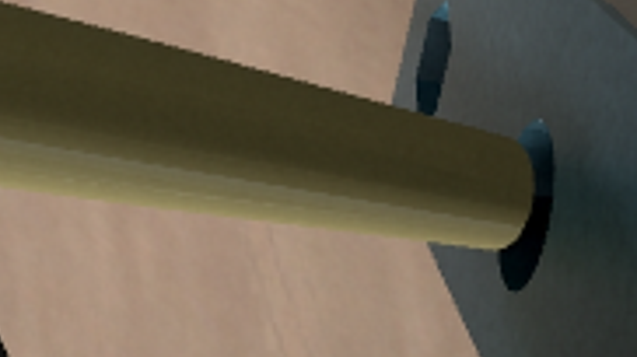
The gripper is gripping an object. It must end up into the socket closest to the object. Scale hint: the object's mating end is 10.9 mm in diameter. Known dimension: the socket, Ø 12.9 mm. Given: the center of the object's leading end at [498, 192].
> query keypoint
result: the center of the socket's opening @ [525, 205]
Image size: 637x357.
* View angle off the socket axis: 74°
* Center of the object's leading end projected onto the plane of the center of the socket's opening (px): [518, 196]
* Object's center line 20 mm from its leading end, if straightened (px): [238, 142]
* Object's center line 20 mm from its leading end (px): [266, 147]
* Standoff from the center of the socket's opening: 1.6 mm
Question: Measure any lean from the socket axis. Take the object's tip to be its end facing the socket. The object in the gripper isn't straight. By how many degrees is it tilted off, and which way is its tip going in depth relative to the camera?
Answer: 20°, tip away from the camera
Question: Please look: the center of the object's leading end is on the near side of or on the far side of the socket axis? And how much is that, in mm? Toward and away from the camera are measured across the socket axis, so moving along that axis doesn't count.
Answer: 1.9 mm to the far side
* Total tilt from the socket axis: 20°
